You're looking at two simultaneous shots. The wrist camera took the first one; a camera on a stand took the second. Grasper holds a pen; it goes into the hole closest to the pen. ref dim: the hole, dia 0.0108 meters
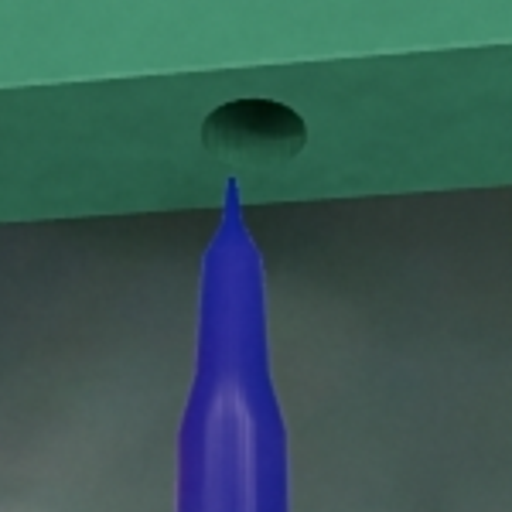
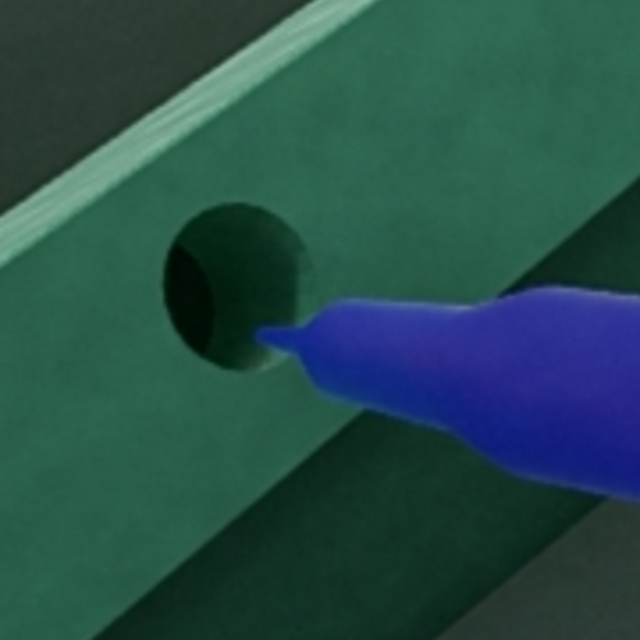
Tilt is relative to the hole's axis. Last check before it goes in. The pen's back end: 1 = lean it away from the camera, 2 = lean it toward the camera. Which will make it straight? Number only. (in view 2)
2
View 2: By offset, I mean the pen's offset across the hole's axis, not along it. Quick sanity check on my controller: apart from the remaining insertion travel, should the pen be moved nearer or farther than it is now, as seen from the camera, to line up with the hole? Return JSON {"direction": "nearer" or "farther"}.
{"direction": "farther"}
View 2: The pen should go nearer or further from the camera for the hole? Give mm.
Further, 1 mm.
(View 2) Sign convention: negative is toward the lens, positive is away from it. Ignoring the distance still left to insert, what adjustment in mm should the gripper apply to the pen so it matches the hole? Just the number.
1
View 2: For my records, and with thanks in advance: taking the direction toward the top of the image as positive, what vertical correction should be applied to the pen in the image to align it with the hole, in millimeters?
+3 mm
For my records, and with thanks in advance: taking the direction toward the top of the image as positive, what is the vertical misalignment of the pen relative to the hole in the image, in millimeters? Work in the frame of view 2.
-3 mm
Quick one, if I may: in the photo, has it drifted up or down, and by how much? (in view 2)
Down, 3 mm
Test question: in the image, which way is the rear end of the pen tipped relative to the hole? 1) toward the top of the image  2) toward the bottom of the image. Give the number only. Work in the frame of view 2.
2
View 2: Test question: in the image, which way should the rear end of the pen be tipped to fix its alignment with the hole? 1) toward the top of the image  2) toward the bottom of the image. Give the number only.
1
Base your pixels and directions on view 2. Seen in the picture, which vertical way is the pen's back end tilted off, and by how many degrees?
Down, 11°
